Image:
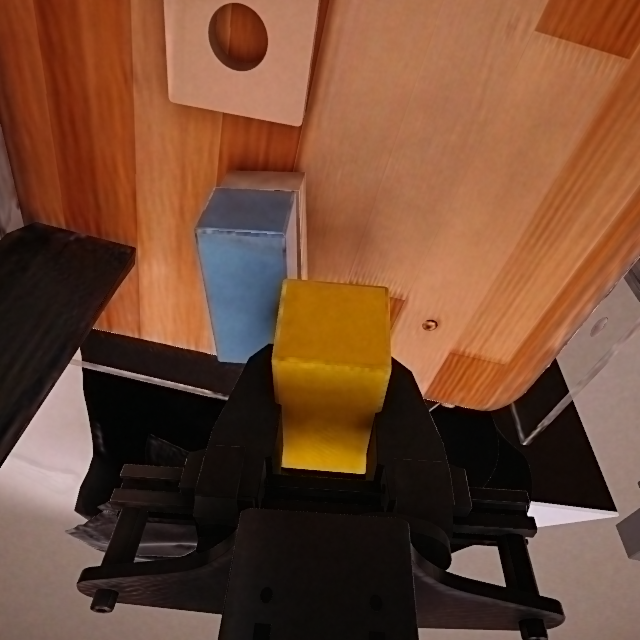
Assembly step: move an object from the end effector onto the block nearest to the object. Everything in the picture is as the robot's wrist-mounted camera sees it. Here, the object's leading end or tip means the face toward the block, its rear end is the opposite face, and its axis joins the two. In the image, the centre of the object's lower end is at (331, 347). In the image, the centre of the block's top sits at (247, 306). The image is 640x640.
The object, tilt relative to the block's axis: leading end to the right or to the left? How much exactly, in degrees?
left, 1.2°
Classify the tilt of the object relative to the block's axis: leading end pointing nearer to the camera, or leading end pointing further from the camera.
nearer
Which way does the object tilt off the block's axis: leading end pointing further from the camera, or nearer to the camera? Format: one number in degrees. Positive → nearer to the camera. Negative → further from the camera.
6.5
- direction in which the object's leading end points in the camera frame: [0.07, -0.75, 0.66]
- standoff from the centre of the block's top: 16.3 mm
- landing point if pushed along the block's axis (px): (333, 313)
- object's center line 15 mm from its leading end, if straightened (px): (328, 383)
